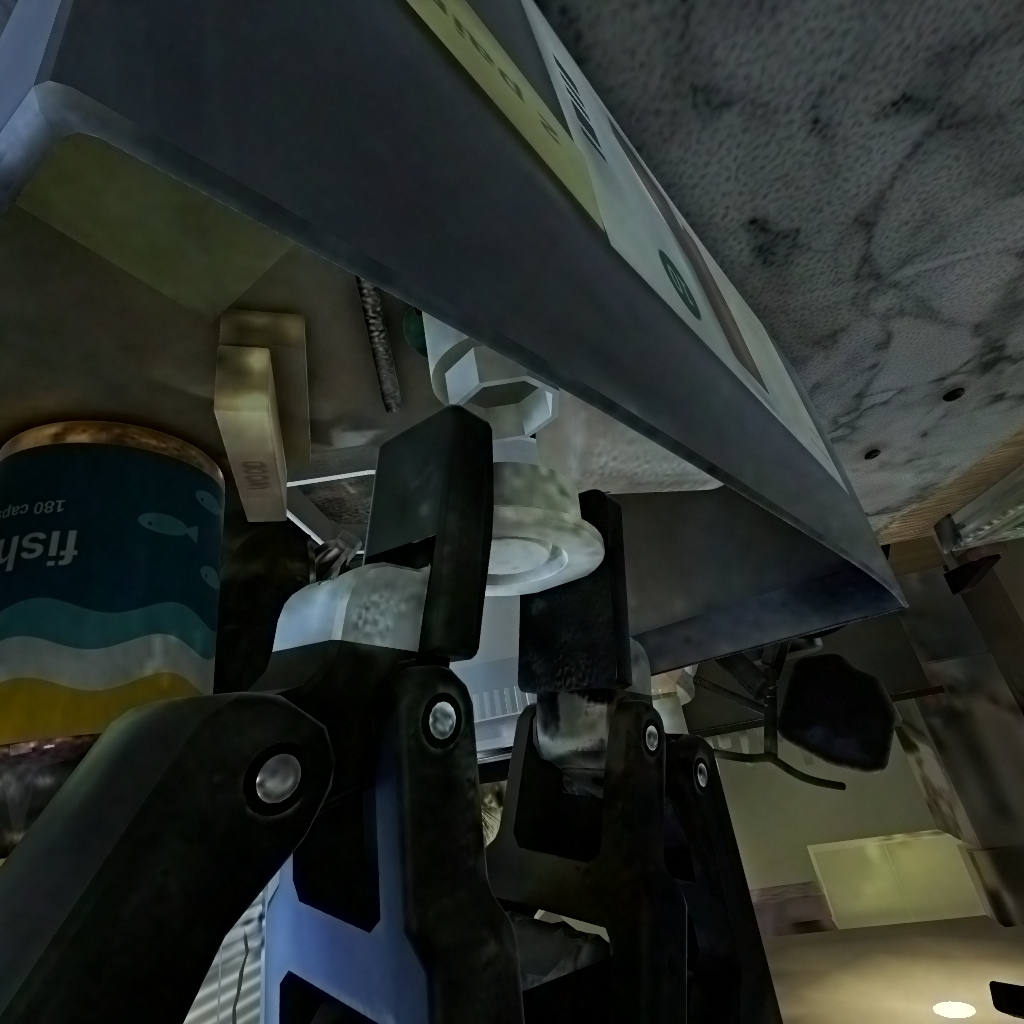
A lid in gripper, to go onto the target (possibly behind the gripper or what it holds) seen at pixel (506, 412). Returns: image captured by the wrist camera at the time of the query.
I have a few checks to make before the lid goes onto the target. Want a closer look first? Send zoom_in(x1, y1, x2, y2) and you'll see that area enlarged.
zoom_in(370, 330, 650, 610)
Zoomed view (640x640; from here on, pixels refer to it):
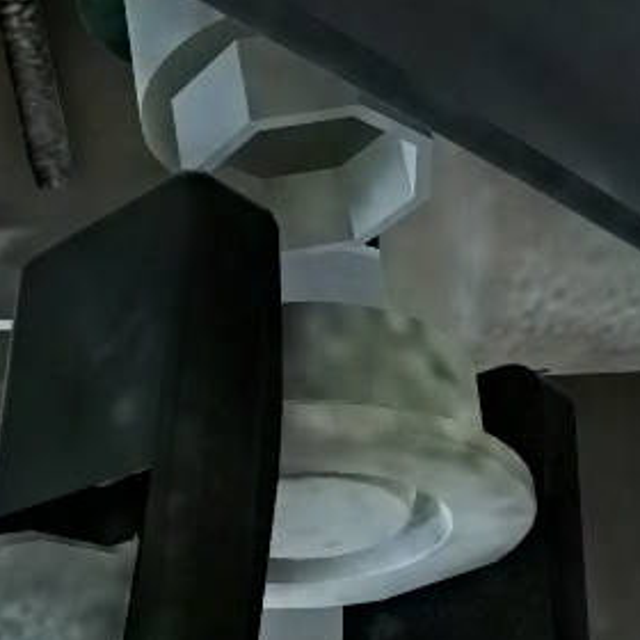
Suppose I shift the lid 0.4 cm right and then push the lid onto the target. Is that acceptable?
Not yet. Tilt the lid's back end 7° right and 3° away from the camera, pivoting on its leading end. Then make that move, and guide it straight on.
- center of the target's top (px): x=310, y=189
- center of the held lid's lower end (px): x=301, y=394
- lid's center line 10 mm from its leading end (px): x=305, y=507
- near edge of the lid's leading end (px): x=281, y=300
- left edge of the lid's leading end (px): x=128, y=408
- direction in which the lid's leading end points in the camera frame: [-0.05, -0.89, 0.46]
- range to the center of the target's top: 11.4 cm
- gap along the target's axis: 2.0 cm
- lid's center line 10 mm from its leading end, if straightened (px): x=321, y=508
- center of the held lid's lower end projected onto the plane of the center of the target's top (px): x=265, y=192
